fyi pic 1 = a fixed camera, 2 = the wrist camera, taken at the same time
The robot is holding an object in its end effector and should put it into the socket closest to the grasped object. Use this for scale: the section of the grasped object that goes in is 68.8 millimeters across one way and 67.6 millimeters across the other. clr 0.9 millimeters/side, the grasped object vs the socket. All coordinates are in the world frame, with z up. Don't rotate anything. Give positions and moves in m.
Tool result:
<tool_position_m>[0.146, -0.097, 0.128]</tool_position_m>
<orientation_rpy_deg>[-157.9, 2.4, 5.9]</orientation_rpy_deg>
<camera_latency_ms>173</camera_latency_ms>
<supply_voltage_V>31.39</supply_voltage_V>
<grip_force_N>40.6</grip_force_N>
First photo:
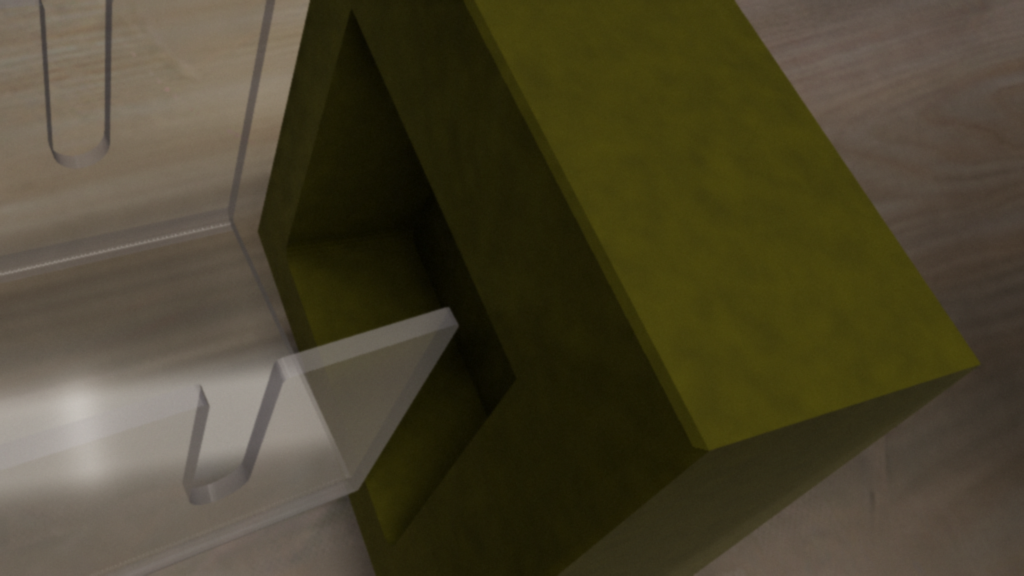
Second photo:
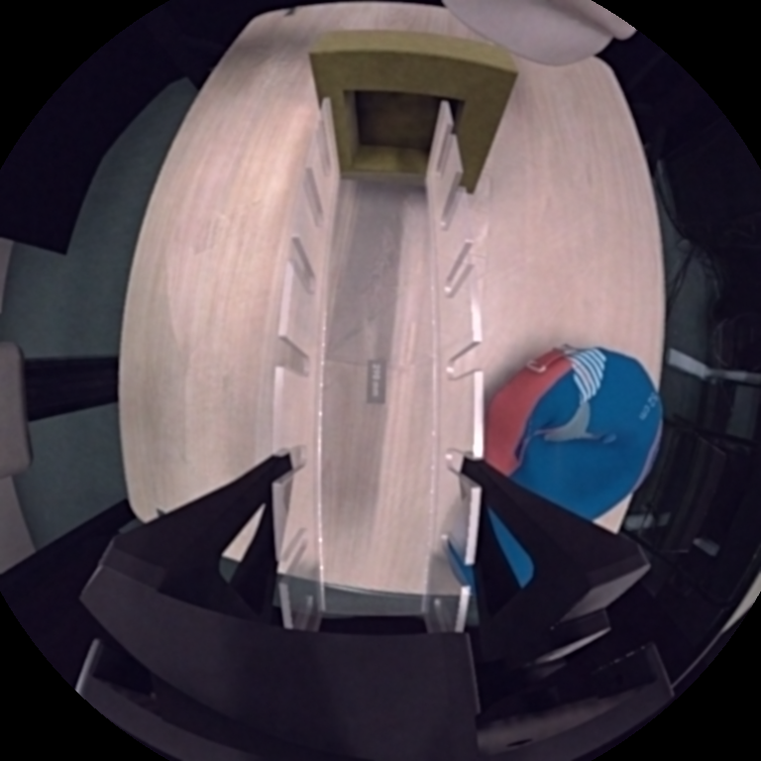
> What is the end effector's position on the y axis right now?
-0.097
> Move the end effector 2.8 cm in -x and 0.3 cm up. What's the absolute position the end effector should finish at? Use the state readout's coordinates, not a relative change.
[0.118, -0.097, 0.131]
